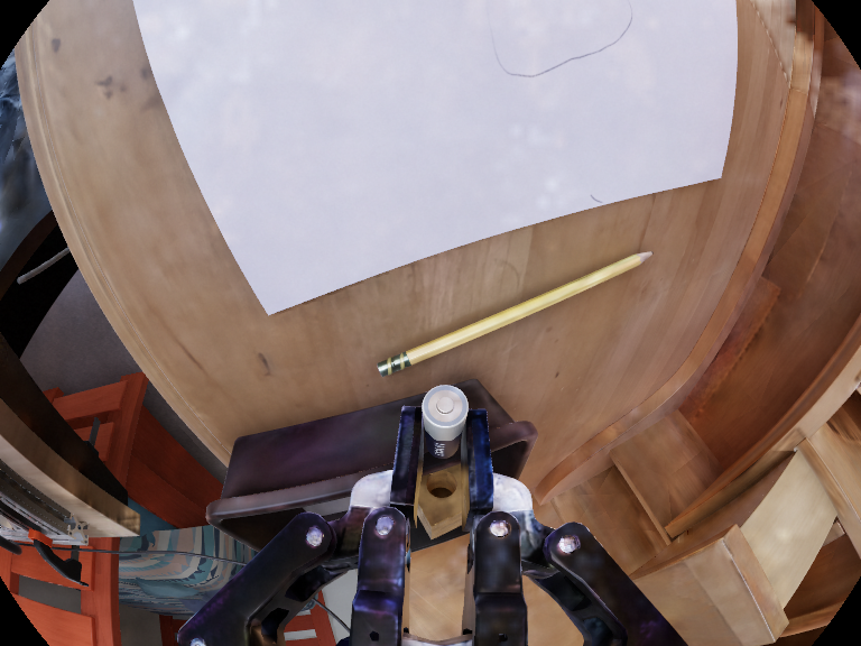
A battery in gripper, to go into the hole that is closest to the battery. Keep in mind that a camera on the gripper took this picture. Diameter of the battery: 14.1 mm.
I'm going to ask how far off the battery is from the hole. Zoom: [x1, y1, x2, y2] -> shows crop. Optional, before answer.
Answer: [340, 360, 540, 560]
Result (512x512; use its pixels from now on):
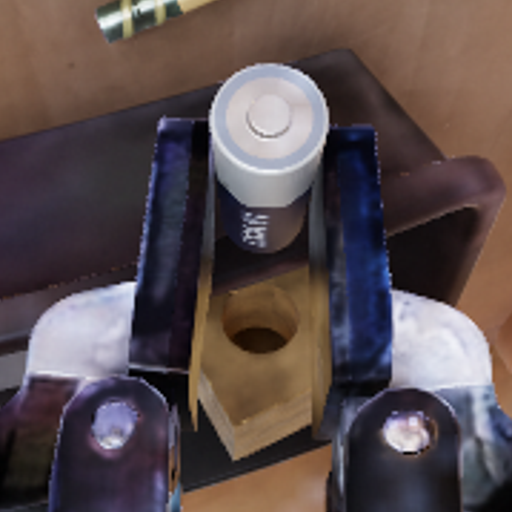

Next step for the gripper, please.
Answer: Swing the battery's back end 16° away from the camera, pivoting on its leading end. Move the battery 0.8 mm right and 7.6 mm towards the camera. Then slide it straight in.

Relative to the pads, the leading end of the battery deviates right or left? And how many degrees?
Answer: Right, 1°

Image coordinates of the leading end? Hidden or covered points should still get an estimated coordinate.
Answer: (262, 213)

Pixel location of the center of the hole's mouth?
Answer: (260, 318)

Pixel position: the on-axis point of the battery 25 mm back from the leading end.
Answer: (265, 173)

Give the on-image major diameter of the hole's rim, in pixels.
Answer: 78 px

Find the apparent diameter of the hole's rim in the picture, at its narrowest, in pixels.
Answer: 69 px

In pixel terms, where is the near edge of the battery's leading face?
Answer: (259, 253)

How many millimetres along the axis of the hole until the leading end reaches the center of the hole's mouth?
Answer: 28.8 mm

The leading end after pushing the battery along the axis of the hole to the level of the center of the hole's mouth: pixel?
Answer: (258, 283)

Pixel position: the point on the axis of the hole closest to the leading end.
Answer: (264, 253)
